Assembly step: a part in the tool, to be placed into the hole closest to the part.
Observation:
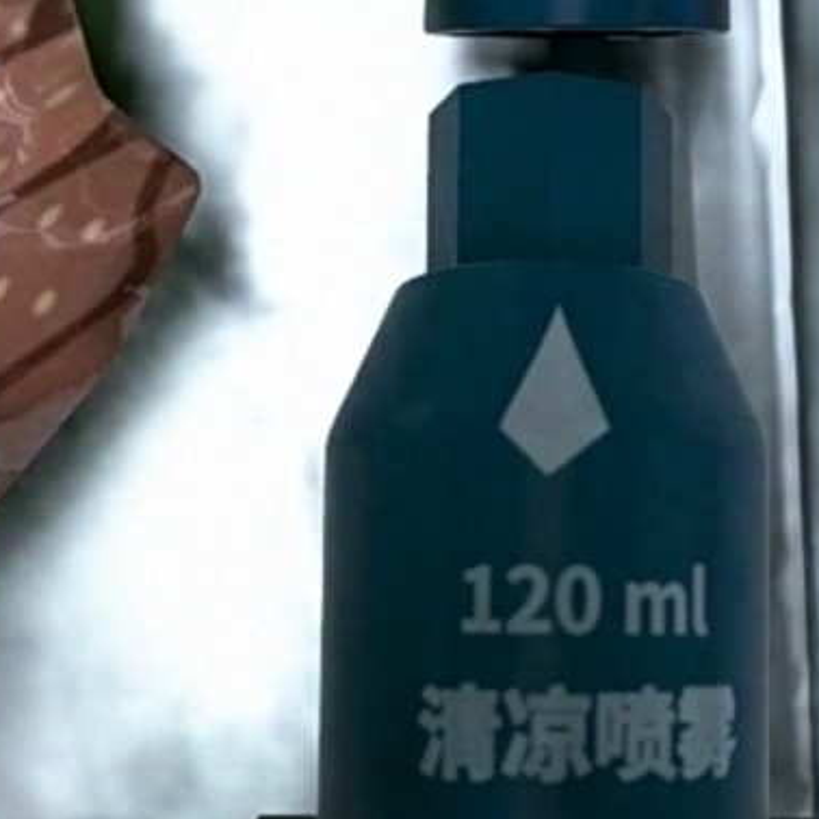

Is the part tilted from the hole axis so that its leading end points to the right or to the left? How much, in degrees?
0.8° right

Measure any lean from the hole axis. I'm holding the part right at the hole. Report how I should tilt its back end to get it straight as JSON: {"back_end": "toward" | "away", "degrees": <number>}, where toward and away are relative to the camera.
{"back_end": "away", "degrees": 19.9}

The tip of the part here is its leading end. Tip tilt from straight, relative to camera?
19.9° away from the camera.

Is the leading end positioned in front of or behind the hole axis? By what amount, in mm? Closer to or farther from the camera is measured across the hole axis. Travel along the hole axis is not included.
Unclear from this view: somewhere between 5 mm in front and 20 mm behind. A closer look or another angle would help.

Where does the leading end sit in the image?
(550, 115)

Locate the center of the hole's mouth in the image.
(576, 34)

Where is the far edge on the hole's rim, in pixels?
(575, 38)

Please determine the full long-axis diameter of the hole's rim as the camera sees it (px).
259

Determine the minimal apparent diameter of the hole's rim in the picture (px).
9

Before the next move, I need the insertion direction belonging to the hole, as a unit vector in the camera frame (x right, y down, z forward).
[0.00, -0.96, -0.28]

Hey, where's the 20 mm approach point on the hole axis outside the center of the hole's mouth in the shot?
(577, 246)

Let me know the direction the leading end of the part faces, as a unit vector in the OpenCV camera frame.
[0.01, -1.00, 0.07]

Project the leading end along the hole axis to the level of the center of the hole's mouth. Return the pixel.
(549, 34)
